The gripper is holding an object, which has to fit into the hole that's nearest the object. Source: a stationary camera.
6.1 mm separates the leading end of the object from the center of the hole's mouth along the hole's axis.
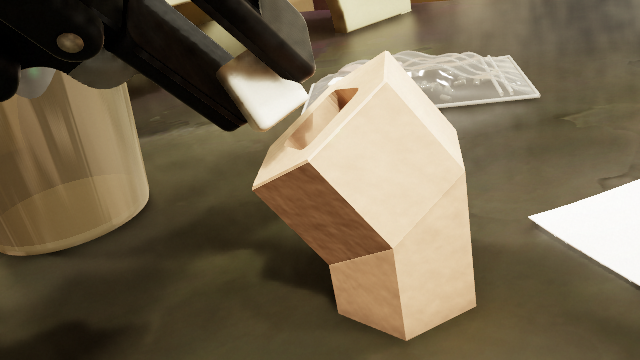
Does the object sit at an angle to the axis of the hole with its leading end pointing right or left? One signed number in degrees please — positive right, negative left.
-9.0
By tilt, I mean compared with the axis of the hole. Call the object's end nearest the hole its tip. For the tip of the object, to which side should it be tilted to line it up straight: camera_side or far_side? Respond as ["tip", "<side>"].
["tip", "far_side"]
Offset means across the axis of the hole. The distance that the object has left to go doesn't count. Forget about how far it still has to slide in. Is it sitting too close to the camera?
No
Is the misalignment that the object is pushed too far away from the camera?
Yes
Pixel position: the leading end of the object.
x=281, y=116
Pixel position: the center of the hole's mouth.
x=319, y=117
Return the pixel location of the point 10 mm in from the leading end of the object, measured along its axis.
x=257, y=81
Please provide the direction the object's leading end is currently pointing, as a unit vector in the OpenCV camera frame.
[0.56, 0.80, 0.21]
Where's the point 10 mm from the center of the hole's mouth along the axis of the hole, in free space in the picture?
x=290, y=86
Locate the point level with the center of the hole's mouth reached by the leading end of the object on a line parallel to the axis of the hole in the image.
x=299, y=134
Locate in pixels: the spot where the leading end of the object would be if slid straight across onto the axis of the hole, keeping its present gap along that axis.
x=302, y=99
